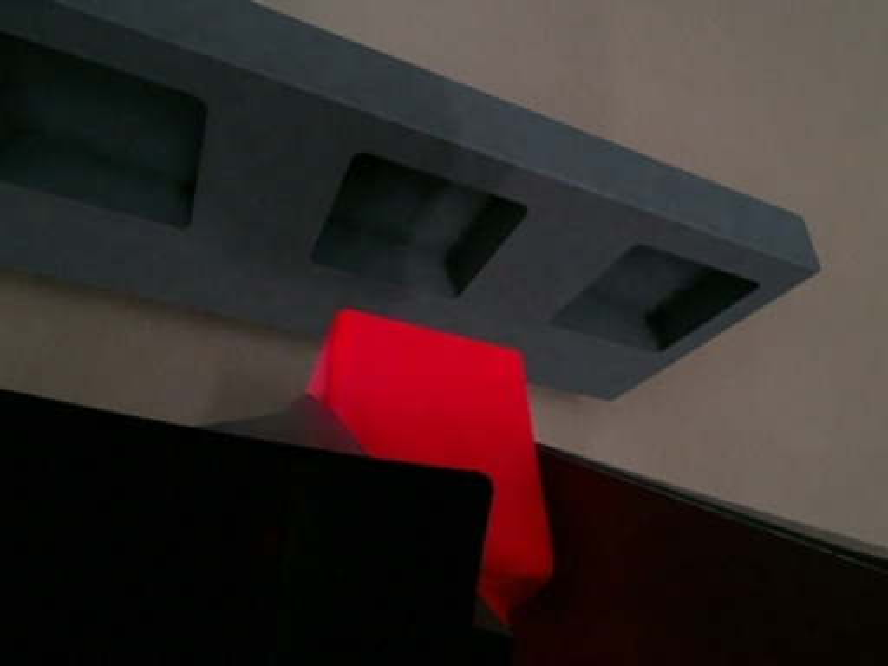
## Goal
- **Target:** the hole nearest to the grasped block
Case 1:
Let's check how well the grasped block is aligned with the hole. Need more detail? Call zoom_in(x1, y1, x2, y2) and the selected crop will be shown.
zoom_in(210, 90, 730, 610)
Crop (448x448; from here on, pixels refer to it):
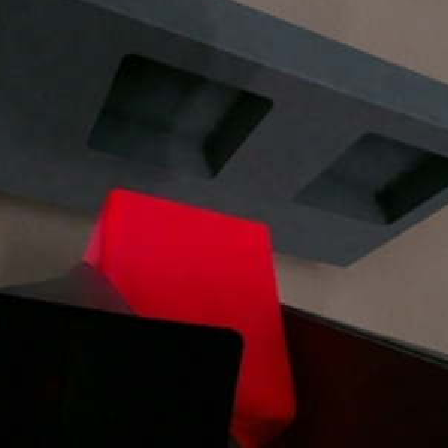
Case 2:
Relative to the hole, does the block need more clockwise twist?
Yes.
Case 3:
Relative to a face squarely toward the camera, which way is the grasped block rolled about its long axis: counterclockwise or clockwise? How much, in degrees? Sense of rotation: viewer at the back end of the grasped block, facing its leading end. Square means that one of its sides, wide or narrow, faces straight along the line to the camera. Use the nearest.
clockwise, 18.5°
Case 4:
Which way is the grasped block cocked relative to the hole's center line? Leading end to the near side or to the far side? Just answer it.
far side
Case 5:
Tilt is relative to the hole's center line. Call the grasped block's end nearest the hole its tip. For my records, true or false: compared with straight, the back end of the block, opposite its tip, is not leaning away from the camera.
True
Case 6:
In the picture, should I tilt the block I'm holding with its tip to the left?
No
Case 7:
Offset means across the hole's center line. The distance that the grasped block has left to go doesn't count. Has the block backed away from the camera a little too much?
Yes
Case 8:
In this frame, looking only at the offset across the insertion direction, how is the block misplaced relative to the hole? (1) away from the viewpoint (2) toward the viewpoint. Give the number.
1
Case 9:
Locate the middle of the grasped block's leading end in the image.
[166, 257]
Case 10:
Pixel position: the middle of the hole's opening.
[175, 125]
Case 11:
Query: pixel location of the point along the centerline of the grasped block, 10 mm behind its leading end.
[166, 300]
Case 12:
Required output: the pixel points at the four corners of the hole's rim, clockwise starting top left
[125, 50], [278, 100], [211, 181], [84, 147]
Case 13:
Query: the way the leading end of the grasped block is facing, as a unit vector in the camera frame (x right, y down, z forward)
[-0.04, -0.72, 0.69]
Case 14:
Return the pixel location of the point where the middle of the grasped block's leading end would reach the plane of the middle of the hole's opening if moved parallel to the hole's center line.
[173, 130]
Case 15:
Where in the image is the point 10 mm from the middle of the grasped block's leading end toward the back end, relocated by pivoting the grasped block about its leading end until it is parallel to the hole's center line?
[164, 306]
